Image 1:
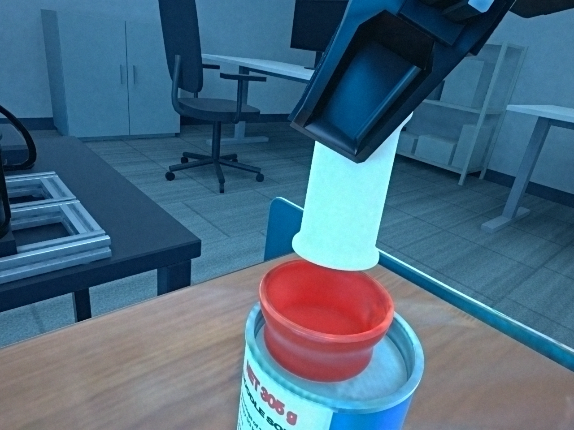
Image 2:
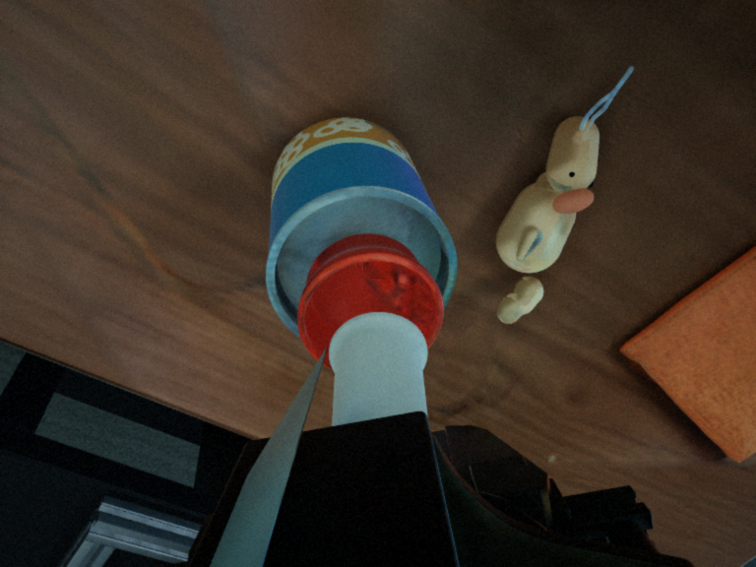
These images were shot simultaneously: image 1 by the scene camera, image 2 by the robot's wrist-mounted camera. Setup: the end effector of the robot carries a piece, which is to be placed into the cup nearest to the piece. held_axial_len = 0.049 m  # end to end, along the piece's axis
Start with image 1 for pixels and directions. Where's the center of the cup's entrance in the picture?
x=326, y=292

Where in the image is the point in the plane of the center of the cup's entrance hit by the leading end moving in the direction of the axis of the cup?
x=326, y=291

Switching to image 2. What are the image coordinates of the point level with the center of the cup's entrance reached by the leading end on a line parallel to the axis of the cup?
x=371, y=320

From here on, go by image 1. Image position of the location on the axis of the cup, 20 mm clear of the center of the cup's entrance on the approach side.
x=336, y=242

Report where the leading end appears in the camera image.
x=334, y=251

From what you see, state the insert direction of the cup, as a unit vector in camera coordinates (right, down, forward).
[-0.12, 0.91, 0.40]

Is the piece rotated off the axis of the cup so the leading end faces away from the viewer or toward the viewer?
toward

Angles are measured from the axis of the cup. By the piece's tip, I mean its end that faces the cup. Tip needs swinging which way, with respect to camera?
Away from the camera.

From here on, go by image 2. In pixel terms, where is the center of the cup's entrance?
x=371, y=320

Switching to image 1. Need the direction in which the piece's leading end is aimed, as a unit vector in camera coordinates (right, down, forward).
[-0.14, 0.94, 0.30]

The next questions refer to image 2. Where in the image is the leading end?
x=378, y=351

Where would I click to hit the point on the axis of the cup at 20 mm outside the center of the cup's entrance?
x=379, y=359

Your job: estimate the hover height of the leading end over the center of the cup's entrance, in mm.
16.3 mm

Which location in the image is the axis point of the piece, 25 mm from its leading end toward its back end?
x=379, y=410

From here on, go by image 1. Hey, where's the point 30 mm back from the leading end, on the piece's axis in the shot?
x=351, y=164
